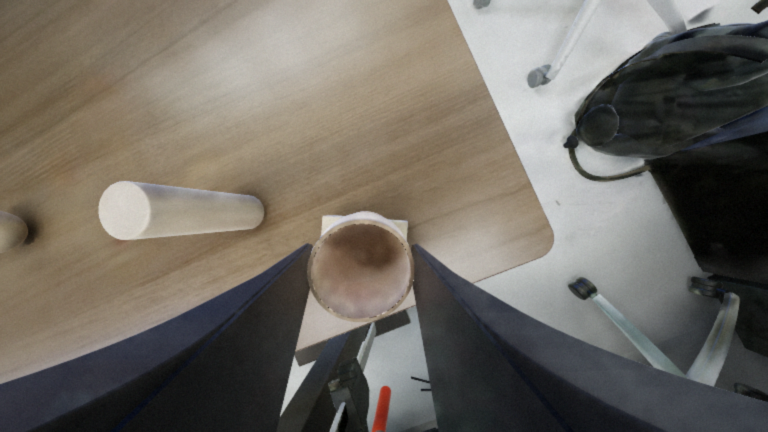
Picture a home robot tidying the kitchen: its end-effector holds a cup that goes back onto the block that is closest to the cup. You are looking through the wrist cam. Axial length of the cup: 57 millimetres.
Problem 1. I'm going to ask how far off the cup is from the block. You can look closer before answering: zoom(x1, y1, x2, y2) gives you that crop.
zoom(280, 170, 430, 320)
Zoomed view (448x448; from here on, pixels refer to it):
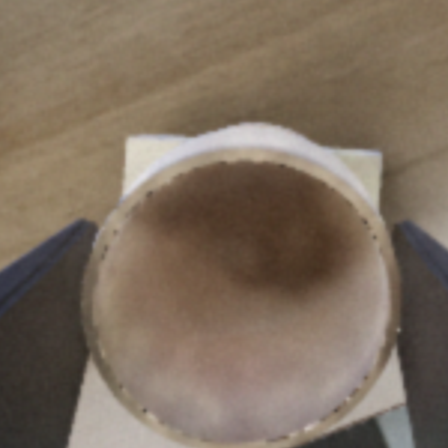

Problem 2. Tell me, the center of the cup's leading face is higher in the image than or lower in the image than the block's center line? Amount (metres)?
0.0008 m lower

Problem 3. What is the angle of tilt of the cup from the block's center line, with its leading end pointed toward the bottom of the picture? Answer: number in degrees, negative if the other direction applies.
-6

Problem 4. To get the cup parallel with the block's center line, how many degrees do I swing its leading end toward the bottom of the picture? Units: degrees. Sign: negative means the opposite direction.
6

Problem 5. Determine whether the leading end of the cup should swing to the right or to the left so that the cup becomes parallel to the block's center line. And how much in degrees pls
10° right

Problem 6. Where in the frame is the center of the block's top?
(246, 207)

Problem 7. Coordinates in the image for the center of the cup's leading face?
(254, 213)

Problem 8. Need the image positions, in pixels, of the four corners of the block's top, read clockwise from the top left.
(125, 135), (382, 154), (372, 282), (117, 257)

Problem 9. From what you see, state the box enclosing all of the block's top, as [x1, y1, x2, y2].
[117, 135, 382, 282]

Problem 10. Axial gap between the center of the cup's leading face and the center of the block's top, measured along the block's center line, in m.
Unclear from nearly end-on: about 0.0000 to 0.0120 m. A side view would help.

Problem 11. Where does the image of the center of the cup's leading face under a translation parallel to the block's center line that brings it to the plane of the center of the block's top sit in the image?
(259, 210)
